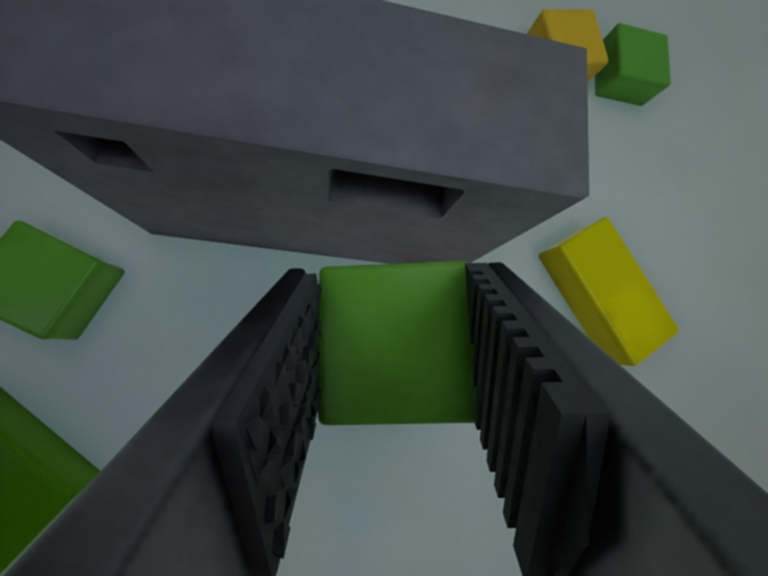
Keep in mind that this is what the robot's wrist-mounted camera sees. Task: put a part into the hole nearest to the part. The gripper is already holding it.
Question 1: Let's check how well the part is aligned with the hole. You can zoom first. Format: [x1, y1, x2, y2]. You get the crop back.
[150, 40, 600, 490]
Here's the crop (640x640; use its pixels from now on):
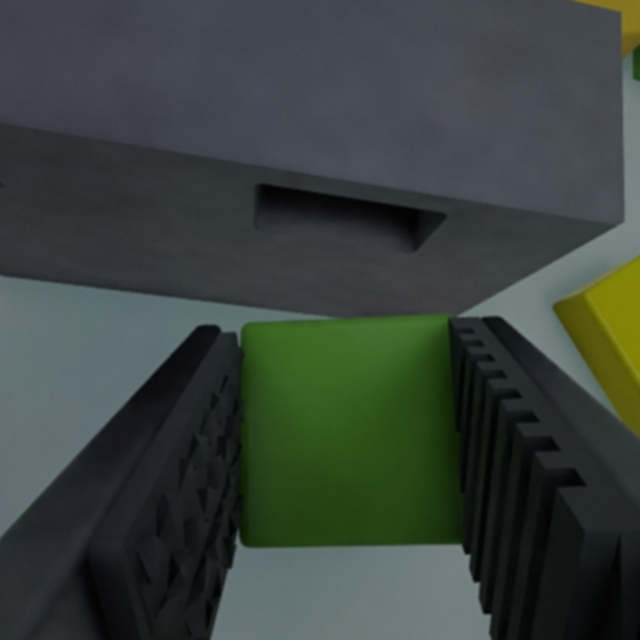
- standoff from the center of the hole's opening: 19 mm
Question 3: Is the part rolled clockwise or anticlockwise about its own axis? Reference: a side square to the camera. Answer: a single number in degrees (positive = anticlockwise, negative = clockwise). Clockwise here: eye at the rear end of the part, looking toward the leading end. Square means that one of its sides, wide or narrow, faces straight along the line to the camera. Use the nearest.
+1
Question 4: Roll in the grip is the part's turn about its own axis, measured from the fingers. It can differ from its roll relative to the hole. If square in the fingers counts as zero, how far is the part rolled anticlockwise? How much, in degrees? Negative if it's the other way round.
+2
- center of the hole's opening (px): [344, 222]
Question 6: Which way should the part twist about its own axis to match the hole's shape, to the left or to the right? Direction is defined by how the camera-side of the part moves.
right
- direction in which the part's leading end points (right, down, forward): [-0.03, -0.98, 0.18]
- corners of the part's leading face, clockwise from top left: [238, 319], [459, 310], [439, 338], [263, 345]
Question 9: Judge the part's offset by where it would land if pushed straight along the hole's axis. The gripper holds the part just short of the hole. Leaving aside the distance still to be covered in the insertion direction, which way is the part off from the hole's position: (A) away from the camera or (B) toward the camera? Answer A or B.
B
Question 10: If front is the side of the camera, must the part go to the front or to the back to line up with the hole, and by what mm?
To the back, 5 mm.
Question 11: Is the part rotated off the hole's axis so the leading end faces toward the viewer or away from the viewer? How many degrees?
1° away
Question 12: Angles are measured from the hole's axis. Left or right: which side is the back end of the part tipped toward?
Right
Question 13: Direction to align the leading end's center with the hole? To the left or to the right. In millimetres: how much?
2 mm left
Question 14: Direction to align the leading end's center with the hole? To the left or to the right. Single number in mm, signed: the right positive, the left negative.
-2
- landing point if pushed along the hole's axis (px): [359, 209]
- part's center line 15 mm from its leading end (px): [352, 433]
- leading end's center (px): [348, 330]
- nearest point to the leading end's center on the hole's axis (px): [334, 336]
